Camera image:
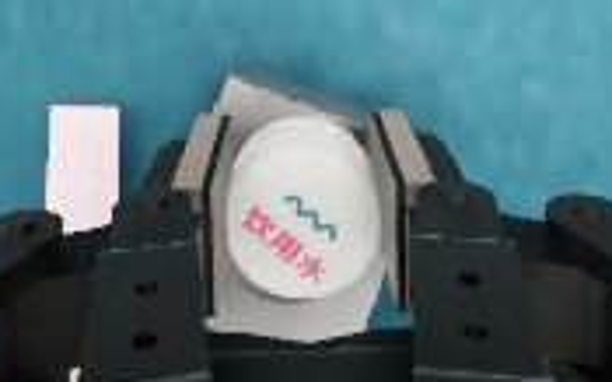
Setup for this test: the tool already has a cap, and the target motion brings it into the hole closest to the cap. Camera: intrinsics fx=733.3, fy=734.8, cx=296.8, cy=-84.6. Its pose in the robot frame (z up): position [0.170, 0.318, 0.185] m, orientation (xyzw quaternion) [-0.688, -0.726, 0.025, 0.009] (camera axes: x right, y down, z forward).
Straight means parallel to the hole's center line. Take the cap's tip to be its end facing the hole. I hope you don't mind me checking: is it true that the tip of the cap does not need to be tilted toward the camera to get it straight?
Yes
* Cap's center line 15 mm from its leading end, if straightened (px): x=300, y=212
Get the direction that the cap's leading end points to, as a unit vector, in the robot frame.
[-0.13, -0.03, -0.99]
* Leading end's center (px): x=301, y=187
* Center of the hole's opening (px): x=285, y=228
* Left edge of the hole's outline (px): x=211, y=221
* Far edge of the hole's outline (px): x=278, y=304
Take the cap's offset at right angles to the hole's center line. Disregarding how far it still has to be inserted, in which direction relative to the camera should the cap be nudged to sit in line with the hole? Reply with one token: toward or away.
away
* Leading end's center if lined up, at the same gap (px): x=284, y=236
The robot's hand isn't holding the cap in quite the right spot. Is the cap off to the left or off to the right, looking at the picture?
It's off to the right.
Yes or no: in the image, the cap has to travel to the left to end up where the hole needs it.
Yes
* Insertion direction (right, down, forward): [0.02, 0.05, 1.00]
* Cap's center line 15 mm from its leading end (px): x=302, y=222
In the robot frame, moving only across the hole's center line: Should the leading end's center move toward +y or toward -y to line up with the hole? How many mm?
-y, 3.2 mm
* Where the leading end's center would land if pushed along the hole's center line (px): x=302, y=181
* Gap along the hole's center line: 4.3 mm
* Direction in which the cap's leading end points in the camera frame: [-0.01, -0.08, 1.00]
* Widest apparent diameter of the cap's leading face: 143 px
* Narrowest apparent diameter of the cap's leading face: 138 px
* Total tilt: 7.7°
